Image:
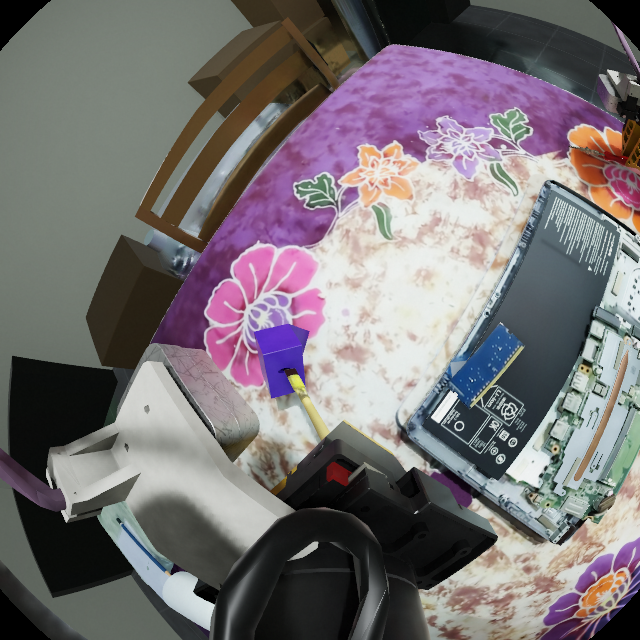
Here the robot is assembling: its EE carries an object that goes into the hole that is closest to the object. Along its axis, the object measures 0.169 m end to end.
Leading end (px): [289, 369]
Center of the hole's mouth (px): [284, 370]
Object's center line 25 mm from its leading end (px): [299, 387]
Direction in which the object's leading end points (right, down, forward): [-0.37, -0.42, 0.82]
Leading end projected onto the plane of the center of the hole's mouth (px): [288, 366]
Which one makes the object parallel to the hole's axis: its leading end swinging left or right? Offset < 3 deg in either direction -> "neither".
neither
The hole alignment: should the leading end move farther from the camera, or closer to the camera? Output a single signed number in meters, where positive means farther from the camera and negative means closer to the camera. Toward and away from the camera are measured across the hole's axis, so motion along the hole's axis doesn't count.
0.0017
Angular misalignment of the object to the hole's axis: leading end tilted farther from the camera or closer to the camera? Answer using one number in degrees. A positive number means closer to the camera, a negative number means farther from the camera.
-1
